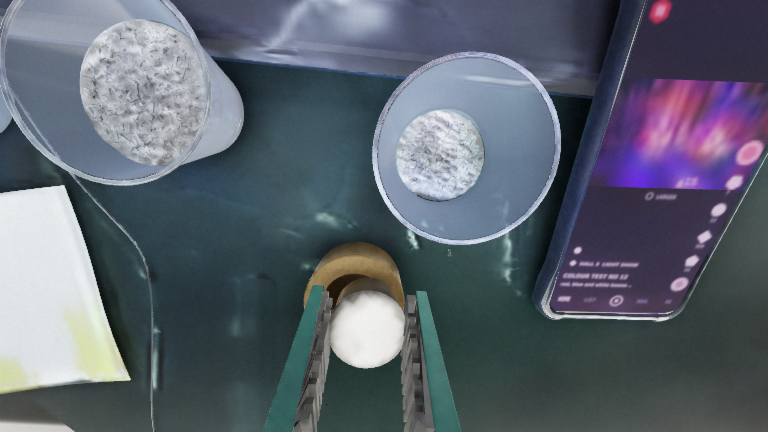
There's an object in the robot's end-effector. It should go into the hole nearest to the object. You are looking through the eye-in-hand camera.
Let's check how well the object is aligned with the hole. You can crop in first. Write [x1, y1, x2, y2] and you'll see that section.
[310, 210, 460, 360]
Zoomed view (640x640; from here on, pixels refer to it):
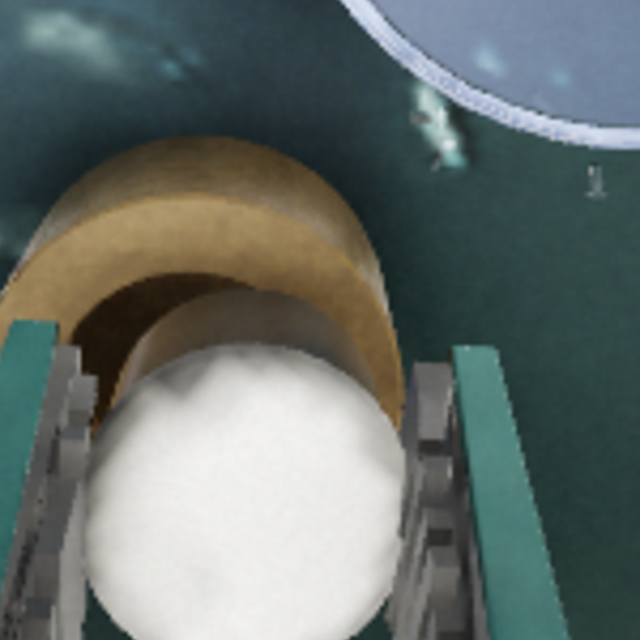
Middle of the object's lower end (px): (246, 414)
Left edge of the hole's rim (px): (50, 391)
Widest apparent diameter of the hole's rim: 275 px
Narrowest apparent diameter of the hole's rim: 254 px
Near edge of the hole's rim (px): (201, 271)
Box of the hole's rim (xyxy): [51, 272, 325, 527]
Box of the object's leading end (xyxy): [113, 285, 377, 540]
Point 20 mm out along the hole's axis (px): (174, 505)
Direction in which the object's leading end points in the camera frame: [-0.05, -0.09, 0.99]
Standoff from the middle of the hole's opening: 3 mm
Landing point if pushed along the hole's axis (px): (246, 400)
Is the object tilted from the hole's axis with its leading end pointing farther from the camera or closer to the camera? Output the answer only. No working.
Farther
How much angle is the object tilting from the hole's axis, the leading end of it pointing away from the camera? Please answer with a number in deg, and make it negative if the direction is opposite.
4
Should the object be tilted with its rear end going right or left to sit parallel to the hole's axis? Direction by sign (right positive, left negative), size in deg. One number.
-1
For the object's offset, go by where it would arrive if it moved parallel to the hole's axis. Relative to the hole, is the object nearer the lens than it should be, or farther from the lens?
Nearer
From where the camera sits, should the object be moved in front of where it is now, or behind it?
behind
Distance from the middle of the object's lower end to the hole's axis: 6 mm
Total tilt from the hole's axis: 5°
